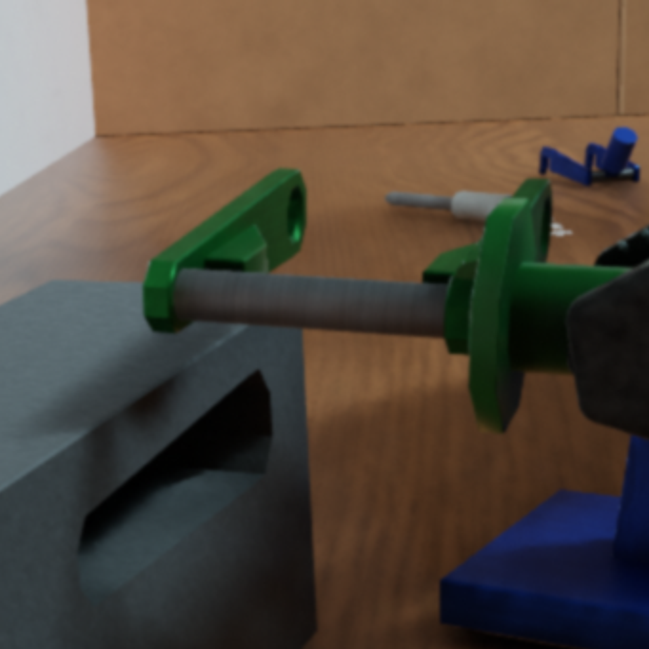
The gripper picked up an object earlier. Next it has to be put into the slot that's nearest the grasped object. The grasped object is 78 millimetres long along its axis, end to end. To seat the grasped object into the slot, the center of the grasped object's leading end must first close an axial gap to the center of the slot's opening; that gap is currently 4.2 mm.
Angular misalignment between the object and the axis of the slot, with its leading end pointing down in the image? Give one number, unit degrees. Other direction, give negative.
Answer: -1

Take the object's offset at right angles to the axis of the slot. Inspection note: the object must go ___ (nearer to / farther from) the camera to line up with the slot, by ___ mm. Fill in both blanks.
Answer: Farther from, 1.1 mm

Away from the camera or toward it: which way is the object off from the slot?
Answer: toward

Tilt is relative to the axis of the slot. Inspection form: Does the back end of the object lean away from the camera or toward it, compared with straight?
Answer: The back end leans 5° away from the camera.

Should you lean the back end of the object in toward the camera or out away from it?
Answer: toward

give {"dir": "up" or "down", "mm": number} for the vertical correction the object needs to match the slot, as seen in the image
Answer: {"dir": "down", "mm": 36.3}

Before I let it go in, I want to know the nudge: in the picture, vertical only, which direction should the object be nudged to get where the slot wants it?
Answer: Down

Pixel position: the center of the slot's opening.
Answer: (186, 483)

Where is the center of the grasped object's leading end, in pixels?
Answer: (221, 247)

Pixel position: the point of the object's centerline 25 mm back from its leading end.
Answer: (382, 256)

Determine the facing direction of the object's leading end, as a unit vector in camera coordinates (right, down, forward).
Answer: [-0.95, -0.10, 0.31]

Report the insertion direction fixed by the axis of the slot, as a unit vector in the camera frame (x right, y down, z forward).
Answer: [-0.91, -0.08, 0.40]

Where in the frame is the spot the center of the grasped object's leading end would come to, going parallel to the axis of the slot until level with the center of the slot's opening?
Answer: (196, 247)

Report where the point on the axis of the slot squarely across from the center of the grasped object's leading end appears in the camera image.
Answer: (211, 485)
